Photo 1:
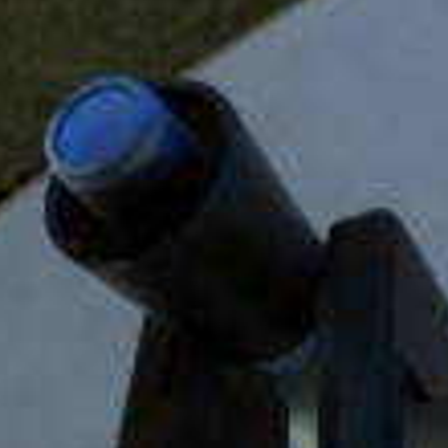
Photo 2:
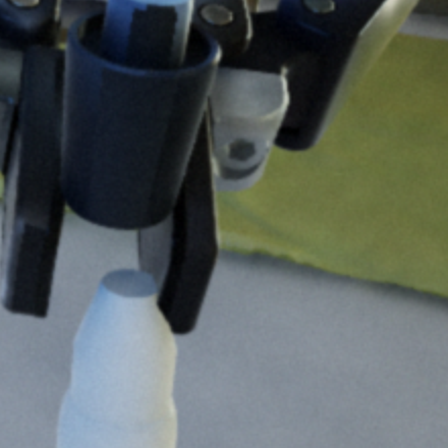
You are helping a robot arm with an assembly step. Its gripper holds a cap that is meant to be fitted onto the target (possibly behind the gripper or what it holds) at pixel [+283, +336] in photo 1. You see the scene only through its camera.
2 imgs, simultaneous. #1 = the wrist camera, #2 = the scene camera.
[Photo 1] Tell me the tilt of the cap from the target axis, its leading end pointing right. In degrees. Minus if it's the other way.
4
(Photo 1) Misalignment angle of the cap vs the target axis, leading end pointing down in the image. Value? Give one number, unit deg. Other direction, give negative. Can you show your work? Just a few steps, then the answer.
Leading end at [263, 296]
30 mm back along its center line: [98, 127]
If it were straight, that would be at [118, 166]
The difference has a component of 45.6 px up in the image
At about 11.18 px/mm, that's 45.6 / 11.18 = 4.1 mm
Its rear end leans asin(4.1 / 30) = 8° that way, so its leading end points down in the image
Final answer: 8
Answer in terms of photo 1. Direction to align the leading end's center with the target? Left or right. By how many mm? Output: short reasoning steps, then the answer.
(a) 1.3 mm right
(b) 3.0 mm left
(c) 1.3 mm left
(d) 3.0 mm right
Leading end at [263, 296], target at [283, 336]
Gap along the axis ≈ 12.5 mm
Pushed straight on, it lands at [309, 337]
Its miss has a component of 26.8 px right
Scale that way ≈ 8.99 px/mm
Offset = 26.8 / 8.99 = 3.0 mm
Final answer: b
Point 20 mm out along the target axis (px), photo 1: [203, 268]
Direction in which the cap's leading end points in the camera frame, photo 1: [0.39, 0.53, 0.76]
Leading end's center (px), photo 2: [116, 197]
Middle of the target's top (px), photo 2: [131, 283]
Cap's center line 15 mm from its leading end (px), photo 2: [133, 100]
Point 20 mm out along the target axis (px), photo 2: [143, 149]
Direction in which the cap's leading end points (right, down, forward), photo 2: [-0.08, 0.85, 0.51]
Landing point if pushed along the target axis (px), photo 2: [109, 279]
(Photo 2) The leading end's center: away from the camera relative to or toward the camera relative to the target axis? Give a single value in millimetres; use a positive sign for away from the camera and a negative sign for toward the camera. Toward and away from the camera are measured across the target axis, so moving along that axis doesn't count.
0.5
